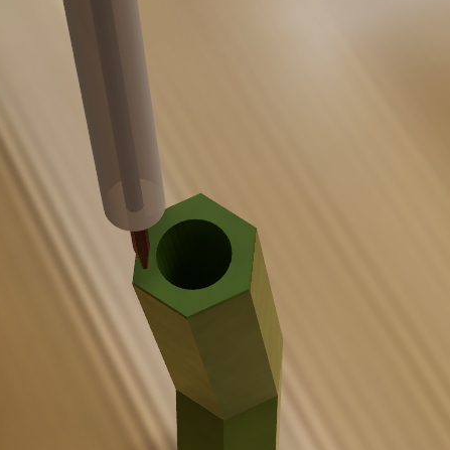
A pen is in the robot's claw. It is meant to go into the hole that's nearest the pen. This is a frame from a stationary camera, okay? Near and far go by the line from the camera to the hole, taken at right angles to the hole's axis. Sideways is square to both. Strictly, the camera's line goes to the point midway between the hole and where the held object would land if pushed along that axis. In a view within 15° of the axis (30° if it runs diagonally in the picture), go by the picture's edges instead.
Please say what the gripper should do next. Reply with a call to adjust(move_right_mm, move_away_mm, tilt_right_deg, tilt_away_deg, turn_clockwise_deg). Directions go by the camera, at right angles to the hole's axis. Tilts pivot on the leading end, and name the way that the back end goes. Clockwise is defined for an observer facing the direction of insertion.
adjust(6.9, 0.6, -6, -6, 0)
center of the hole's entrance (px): (194, 254)
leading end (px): (144, 266)
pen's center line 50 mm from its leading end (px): (107, 45)
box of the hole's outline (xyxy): [155, 219, 232, 289]
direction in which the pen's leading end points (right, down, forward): [-0.05, 0.40, 0.91]
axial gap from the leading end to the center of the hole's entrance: 2.6 mm
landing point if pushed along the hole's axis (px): (147, 274)
